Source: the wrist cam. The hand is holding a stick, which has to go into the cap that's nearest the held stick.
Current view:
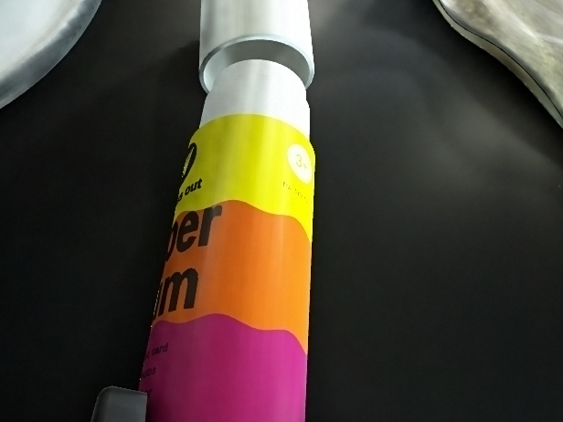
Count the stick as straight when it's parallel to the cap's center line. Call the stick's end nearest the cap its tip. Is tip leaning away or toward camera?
away
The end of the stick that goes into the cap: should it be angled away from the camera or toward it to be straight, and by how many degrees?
Toward the camera, 9°
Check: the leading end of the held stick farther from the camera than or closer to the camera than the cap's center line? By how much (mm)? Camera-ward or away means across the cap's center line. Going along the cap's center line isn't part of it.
Closer, 3.0 mm
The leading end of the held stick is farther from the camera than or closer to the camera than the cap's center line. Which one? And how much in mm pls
Closer, 3.0 mm
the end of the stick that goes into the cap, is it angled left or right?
right
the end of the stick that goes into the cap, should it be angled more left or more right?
left
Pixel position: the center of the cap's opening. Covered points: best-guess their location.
(256, 76)
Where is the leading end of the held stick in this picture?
(258, 95)
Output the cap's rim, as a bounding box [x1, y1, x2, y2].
[203, 39, 309, 108]
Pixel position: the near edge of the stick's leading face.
(258, 57)
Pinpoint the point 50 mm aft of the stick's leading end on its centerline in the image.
(237, 271)
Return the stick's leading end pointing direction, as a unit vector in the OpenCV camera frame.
[0.12, -0.83, 0.54]
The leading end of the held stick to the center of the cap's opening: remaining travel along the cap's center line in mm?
8.2 mm
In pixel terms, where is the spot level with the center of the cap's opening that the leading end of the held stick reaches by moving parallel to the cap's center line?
(257, 69)
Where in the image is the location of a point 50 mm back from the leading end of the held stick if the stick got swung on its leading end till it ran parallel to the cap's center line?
(265, 286)
